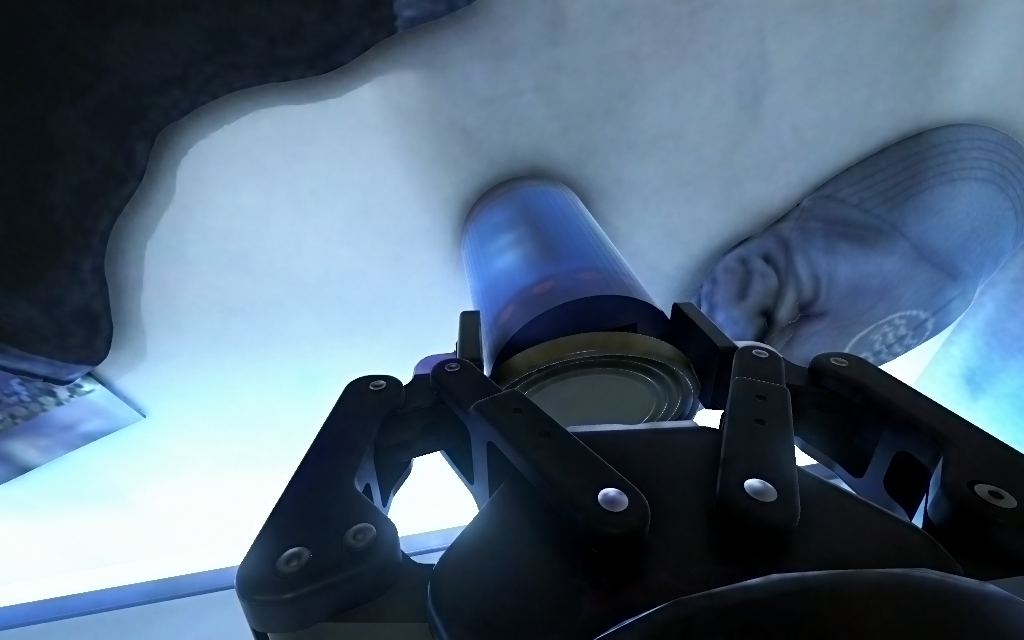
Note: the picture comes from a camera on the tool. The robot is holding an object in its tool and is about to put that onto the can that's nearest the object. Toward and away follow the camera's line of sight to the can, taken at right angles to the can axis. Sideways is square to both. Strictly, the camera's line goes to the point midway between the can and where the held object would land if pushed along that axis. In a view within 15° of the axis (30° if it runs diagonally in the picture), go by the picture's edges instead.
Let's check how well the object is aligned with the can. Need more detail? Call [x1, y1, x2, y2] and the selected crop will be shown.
[430, 140, 830, 540]
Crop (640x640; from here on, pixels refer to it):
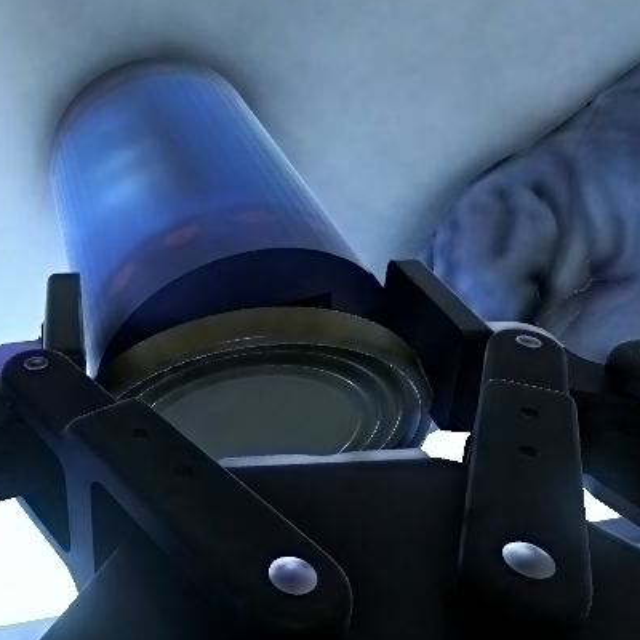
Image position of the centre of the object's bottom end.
[246, 420]
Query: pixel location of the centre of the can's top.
[248, 377]
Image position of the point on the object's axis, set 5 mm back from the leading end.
[250, 441]
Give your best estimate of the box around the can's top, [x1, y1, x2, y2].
[94, 248, 398, 477]
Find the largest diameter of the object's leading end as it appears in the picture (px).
355 px
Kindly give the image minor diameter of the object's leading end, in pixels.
190 px
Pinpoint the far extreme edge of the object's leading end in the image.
[281, 493]
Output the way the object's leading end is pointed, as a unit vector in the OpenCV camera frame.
[-0.07, -0.73, 0.68]
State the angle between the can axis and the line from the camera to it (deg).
49 degrees
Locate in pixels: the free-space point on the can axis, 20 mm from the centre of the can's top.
[277, 444]
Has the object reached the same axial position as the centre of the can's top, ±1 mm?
No
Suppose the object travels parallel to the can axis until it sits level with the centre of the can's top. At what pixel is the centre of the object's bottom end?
[226, 372]
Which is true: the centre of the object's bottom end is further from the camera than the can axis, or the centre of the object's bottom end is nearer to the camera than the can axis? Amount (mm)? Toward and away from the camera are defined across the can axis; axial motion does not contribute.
Nearer, 4.5 mm
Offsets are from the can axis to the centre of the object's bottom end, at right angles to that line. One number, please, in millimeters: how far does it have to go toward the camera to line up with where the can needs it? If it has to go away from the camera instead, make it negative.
-4.5 mm
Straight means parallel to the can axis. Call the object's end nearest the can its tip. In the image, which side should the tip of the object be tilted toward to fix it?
Left
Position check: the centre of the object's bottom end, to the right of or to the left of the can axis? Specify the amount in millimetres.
Left, 4.2 mm
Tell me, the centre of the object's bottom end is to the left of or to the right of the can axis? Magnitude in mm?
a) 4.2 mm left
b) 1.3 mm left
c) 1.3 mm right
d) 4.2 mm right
a
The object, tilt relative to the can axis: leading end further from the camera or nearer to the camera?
Nearer
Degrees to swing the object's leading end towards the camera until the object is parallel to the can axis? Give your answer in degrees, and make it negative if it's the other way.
-6
